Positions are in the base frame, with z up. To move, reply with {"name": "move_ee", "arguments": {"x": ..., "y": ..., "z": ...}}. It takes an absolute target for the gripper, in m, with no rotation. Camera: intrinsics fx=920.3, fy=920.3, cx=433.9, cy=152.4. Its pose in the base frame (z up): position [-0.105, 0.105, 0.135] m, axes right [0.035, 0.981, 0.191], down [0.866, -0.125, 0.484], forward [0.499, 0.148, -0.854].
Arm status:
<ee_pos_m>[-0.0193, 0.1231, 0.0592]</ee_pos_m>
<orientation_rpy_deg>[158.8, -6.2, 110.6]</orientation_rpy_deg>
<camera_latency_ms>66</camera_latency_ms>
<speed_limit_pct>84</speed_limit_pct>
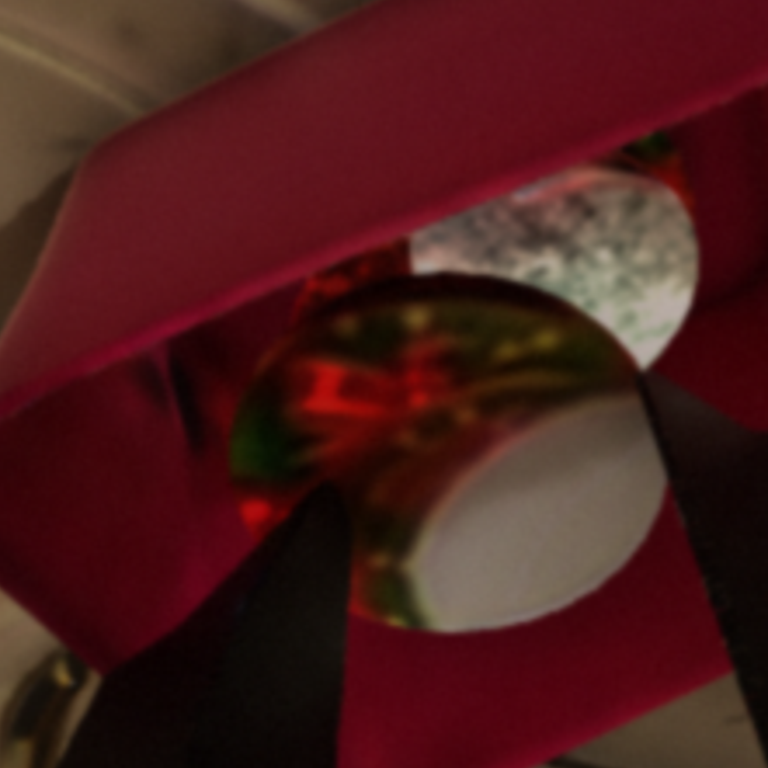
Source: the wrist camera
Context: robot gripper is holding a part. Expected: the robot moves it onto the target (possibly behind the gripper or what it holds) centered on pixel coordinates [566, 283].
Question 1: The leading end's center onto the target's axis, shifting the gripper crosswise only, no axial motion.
{"name": "move_ee", "arguments": {"x": -0.0202, "y": 0.1476, "z": 0.0592}}

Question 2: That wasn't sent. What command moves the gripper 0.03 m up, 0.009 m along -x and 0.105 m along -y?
{"name": "move_ee", "arguments": {"x": -0.0283, "y": 0.0181, "z": 0.0892}}
